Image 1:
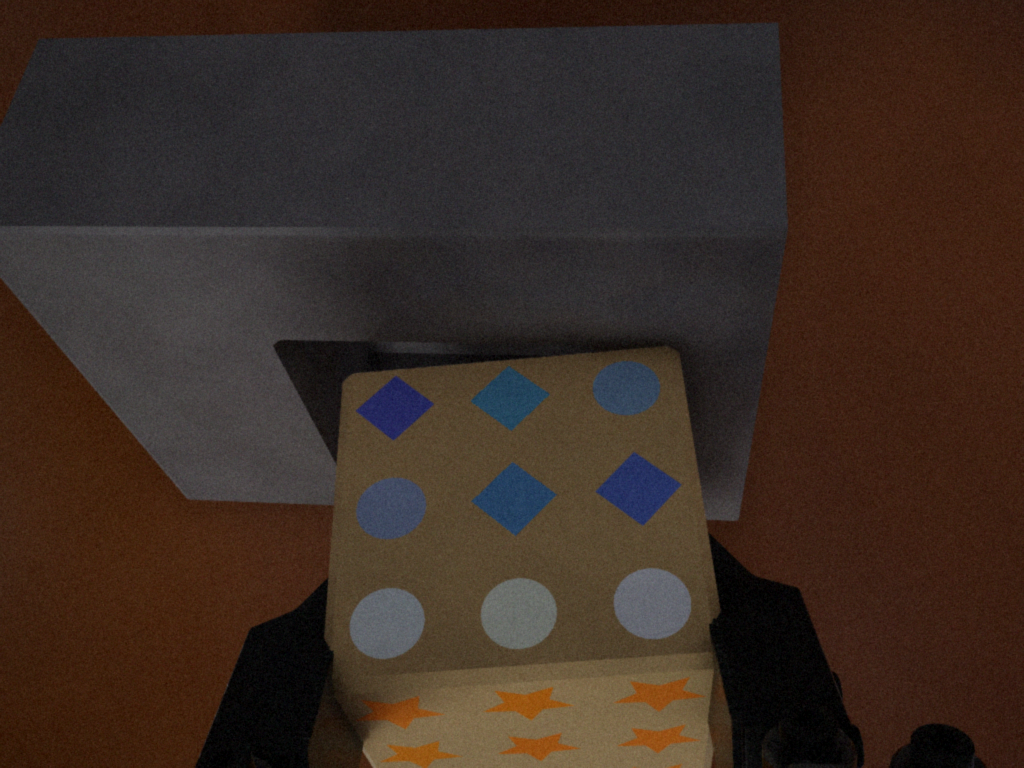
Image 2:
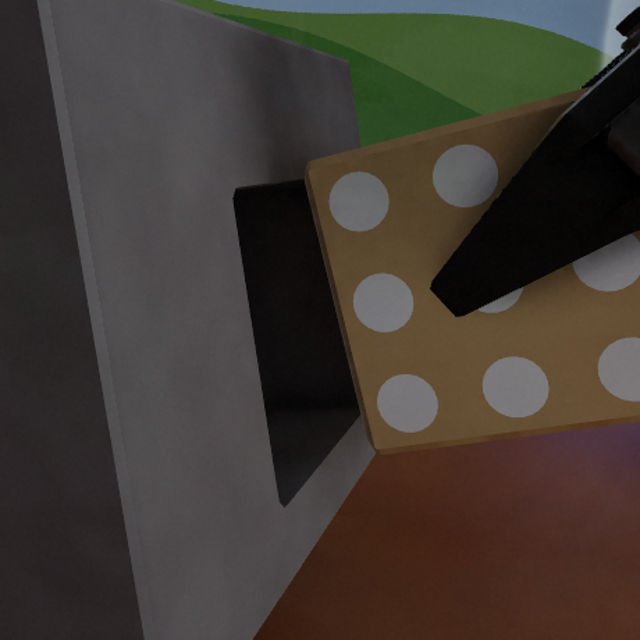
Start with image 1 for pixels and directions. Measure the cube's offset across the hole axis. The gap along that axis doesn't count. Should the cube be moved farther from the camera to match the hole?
Yes
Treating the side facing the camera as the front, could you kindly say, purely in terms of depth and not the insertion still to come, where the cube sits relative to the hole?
In front of it
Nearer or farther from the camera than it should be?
nearer
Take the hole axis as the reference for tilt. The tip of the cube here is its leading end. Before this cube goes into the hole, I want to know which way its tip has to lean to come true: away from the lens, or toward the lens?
Toward the lens
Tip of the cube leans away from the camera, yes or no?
Yes
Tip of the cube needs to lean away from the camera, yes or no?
No
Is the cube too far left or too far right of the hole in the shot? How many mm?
Right, 13 mm
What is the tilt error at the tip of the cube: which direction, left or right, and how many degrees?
Left, 6.6°
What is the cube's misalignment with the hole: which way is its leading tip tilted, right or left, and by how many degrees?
Left, 6.6 degrees
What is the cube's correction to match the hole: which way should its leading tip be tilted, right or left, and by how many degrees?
Right, 6.6 degrees
